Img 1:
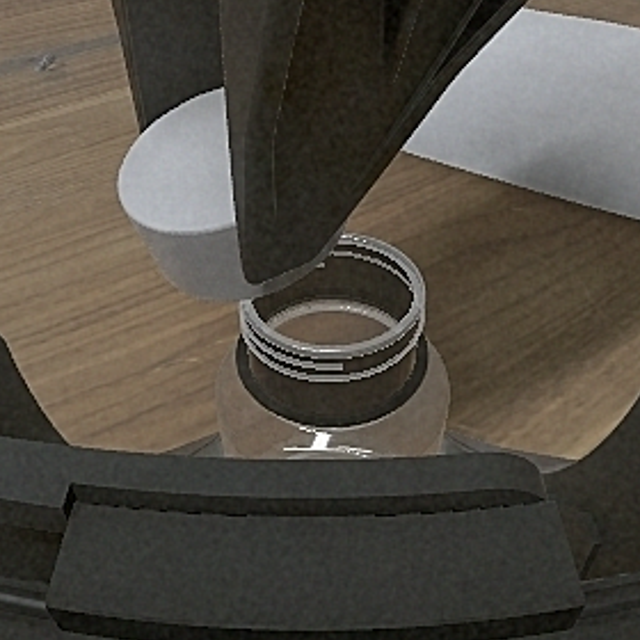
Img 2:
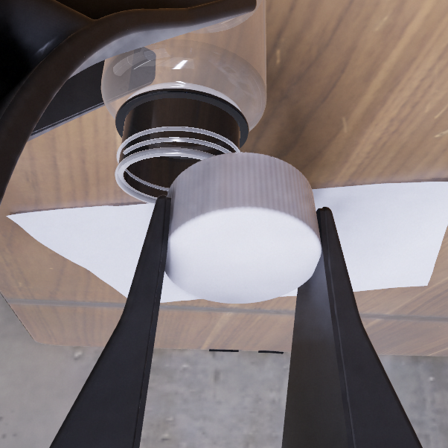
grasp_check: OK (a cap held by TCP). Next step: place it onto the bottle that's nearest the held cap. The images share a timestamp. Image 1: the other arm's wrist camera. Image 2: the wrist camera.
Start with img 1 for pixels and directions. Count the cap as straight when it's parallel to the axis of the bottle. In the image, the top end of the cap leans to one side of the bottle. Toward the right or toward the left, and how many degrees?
Toward the left, 14°

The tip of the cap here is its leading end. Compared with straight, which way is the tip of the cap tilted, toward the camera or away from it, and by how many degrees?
Away from the camera, 9°

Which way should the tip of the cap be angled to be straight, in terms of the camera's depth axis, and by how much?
Toward the camera, 9°

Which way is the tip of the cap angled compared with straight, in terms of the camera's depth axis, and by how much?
Away from the camera, 9°

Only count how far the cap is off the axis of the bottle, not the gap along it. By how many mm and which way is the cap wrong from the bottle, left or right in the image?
13.9 mm left

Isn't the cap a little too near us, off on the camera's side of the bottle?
No
